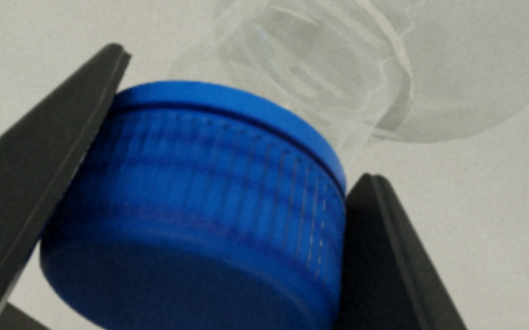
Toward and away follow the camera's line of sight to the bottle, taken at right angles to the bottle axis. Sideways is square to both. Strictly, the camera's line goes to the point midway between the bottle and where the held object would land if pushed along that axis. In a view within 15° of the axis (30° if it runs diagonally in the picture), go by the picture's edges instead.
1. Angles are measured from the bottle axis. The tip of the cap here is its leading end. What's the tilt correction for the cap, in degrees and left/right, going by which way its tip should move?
23° right
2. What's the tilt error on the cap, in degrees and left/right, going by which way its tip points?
23° left
